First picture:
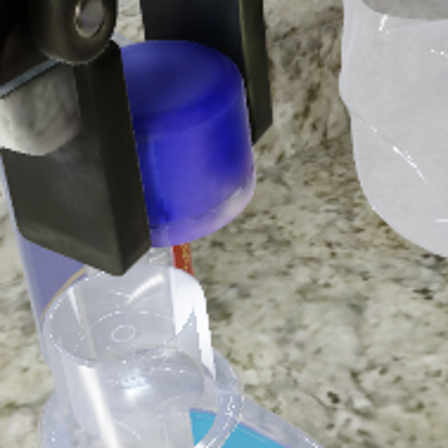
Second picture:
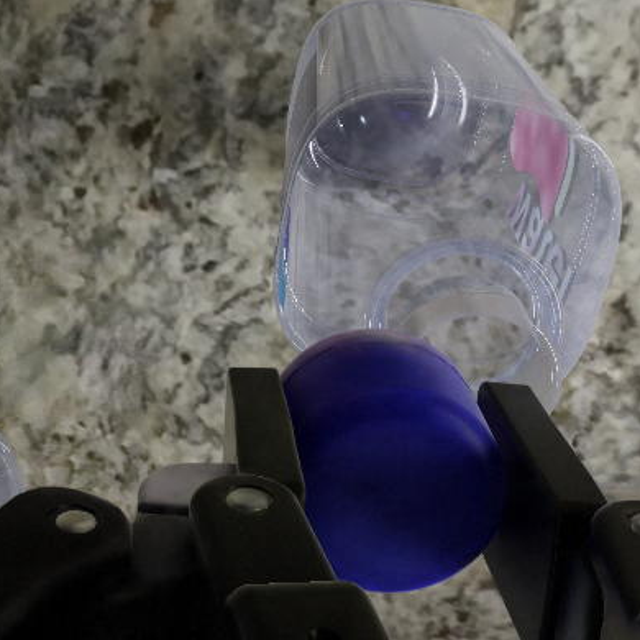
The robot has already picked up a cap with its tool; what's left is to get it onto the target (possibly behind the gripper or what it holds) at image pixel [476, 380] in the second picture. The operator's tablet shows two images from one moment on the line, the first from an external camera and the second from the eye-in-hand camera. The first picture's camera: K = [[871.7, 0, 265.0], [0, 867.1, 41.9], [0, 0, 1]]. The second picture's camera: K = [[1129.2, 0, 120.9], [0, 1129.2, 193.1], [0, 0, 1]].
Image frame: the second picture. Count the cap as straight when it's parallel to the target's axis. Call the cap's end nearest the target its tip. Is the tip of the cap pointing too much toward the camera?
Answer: No
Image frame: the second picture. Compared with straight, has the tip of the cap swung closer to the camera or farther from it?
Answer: farther
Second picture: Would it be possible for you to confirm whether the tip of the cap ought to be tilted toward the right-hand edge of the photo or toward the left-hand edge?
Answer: It ought to be tilted toward the right-hand edge.
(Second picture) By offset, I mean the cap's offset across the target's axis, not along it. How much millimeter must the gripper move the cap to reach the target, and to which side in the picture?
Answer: 17 mm to the right
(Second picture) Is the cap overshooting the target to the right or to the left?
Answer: left
